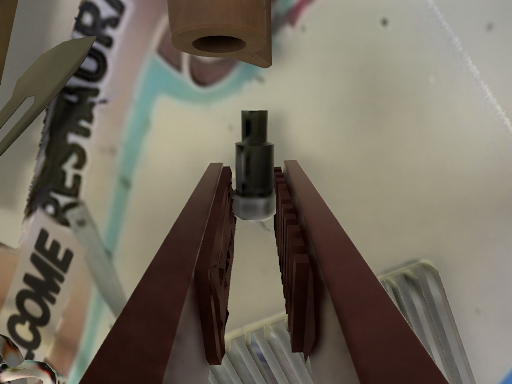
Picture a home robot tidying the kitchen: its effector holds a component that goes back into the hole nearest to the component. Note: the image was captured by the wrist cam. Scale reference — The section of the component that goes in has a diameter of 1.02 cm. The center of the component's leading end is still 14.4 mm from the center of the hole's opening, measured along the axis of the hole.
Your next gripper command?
Tilt the component's back end 6 deg toward the camera, pivoting on its leading end. Move the component 7.7 mm left and 1.4 mm toward the camera. Then guide it straight in.
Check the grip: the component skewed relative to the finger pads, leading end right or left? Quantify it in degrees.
Right, 2 deg
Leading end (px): [254, 110]
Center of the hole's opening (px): [219, 45]
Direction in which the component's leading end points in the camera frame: [0.00, -0.95, -0.32]
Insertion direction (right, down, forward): [-0.03, -0.97, -0.22]
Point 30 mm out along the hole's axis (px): [226, 174]
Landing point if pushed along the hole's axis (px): [252, 46]
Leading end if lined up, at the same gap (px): [223, 110]
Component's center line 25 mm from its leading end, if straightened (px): [257, 206]
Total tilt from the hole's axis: 6 deg
